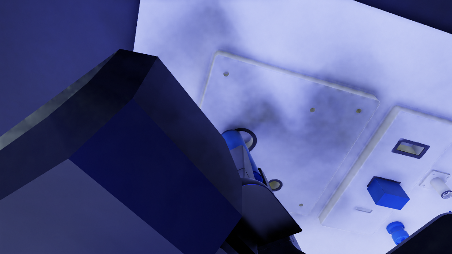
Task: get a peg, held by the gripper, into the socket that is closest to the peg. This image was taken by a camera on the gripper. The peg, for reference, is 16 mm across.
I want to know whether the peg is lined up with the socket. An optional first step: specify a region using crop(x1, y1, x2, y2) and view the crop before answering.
crop(180, 100, 280, 200)
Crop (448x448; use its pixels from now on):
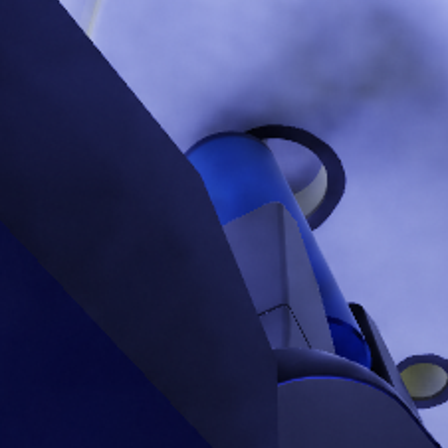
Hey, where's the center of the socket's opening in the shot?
(272, 185)
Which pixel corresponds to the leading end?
(225, 177)
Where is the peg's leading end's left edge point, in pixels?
(173, 184)
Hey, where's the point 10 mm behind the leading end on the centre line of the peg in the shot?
(238, 209)
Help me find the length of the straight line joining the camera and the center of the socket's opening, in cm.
20.7 cm
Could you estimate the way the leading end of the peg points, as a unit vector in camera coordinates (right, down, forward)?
[-0.18, -0.43, 0.88]
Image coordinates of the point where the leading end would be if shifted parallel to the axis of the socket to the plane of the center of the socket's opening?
(225, 166)
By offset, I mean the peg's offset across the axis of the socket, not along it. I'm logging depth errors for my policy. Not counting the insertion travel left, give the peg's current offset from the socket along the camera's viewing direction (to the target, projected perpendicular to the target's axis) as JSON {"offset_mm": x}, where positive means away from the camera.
{"offset_mm": -4}
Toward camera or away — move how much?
4 mm away from the camera.
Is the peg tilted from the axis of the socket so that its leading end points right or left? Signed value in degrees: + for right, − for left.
-10
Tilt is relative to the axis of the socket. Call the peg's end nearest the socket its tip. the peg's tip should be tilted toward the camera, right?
yes
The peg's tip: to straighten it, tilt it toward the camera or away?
Toward, by 6°.
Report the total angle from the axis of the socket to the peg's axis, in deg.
12°
